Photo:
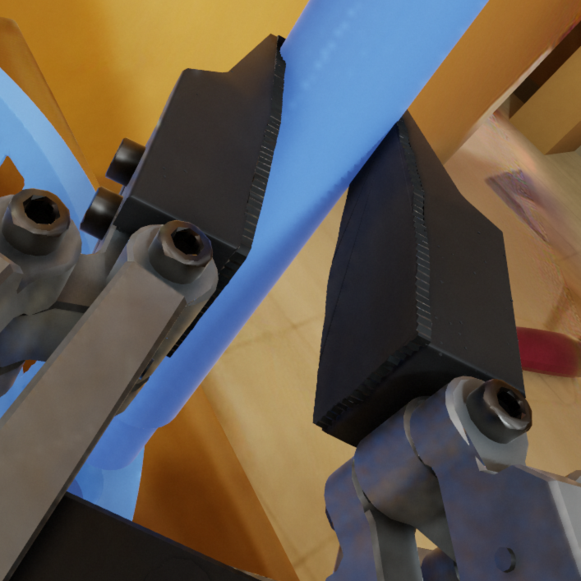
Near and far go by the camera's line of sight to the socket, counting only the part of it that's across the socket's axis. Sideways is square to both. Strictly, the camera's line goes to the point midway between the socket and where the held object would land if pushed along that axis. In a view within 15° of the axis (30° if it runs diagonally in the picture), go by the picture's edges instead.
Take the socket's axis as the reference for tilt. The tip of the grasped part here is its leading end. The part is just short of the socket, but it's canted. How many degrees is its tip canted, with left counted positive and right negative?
-4°
